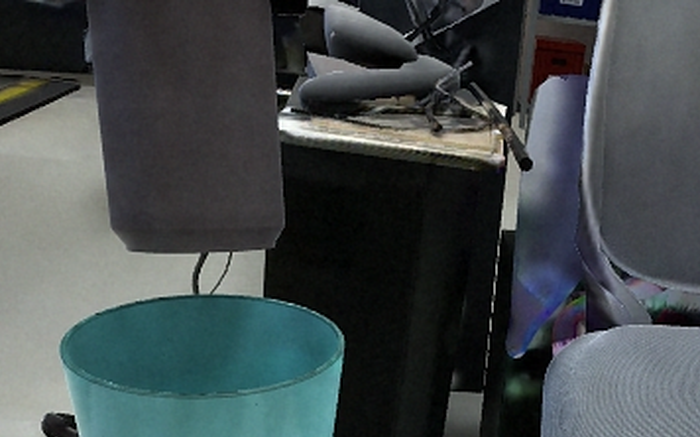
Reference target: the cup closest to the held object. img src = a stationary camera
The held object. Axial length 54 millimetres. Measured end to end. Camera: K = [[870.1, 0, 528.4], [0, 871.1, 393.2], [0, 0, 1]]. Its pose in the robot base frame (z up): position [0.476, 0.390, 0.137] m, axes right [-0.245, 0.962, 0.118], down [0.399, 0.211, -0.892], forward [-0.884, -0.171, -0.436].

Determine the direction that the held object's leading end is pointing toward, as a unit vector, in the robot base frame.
[0.19, 0.17, -0.97]
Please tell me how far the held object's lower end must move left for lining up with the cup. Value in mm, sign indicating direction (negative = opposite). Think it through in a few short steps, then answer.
Leading end at [202, 248], cup at [209, 339]
Gap along the axis ≈ 17.2 mm
Pushed straight in, it lands at [207, 340]
Its miss has a component of 2.2 px left
Scale that way ≈ 5.9 px/mm
Offset = 2.2 / 5.9 = 0.4 mm
Answer: -0.4
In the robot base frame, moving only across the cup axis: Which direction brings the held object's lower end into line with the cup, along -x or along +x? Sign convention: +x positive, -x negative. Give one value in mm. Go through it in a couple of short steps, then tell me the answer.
Move right ≈ 0.4 mm, along [-0.55, 0.83, 0.00]
Move farther from the camera ≈ 0.4 mm, along [-0.83, -0.55, 0.00]
x: 0.4 × -0.55 + 0.4 × -0.83 = -0.6 mm
Answer: -0.6
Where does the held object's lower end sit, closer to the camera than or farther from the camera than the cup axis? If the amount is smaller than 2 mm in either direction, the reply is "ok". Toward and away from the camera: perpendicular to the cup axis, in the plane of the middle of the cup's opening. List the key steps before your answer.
Leading end at [202, 248], cup at [209, 339]
Gap along the axis ≈ 17.2 mm
Pushed straight in, it lands at [207, 340]
Its miss has a component of 0.9 px closer to the camera
Scale that way ≈ 2.21 px/mm
Offset = 0.9 / 2.21 = 0.4 mm
Answer: ok
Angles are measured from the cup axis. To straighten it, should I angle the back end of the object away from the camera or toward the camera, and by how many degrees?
Toward the camera, 14 degrees
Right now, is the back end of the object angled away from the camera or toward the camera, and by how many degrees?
Away from the camera, 14 degrees
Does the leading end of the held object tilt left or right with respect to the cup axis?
Right
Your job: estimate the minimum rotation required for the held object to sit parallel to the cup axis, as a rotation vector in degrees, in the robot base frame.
[-10, 11, 0]
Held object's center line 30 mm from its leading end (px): [186, 62]
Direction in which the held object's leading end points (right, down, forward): [0.00, 0.97, 0.23]
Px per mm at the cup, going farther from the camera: 2.2
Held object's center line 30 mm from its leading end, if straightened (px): [194, 63]
